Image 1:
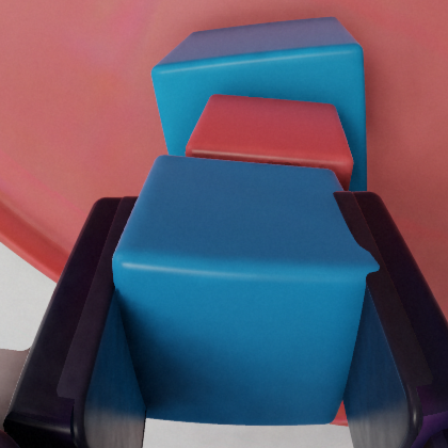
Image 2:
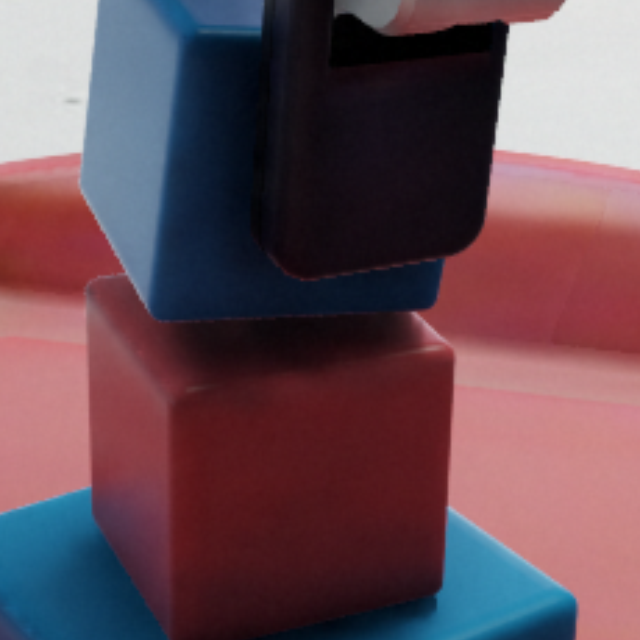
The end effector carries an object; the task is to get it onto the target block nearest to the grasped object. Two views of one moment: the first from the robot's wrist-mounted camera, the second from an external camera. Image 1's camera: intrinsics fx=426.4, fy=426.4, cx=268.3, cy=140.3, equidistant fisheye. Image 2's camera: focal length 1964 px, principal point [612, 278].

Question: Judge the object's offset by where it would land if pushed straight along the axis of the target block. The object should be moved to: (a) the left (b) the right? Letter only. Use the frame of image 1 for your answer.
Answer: b

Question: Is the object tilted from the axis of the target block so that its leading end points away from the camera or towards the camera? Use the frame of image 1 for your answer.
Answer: Away

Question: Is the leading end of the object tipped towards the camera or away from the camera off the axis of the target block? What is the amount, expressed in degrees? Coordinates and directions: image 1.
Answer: Away, 5°

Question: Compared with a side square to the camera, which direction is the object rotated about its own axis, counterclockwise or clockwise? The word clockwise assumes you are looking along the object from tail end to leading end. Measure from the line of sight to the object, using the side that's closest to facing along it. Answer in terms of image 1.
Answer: Clockwise

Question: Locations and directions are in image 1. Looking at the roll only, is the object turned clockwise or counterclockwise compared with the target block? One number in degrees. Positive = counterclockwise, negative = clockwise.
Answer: -2
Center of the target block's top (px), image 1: [263, 224]
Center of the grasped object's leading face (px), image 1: [238, 236]
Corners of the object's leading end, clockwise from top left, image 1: [155, 150], [335, 166], [306, 303], [155, 293]
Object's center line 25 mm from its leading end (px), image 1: [241, 341]
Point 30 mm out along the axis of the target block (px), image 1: [254, 358]
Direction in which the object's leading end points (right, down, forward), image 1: [-0.07, -0.33, 0.94]
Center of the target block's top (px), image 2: [267, 309]
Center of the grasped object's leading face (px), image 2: [253, 252]
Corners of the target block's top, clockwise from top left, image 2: [81, 274], [344, 238], [461, 346], [174, 395]
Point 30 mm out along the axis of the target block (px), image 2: [270, 21]
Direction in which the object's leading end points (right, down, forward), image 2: [-0.21, 0.88, 0.42]
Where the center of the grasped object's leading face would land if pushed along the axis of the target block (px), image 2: [253, 293]
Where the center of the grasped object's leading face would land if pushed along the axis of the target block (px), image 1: [240, 221]
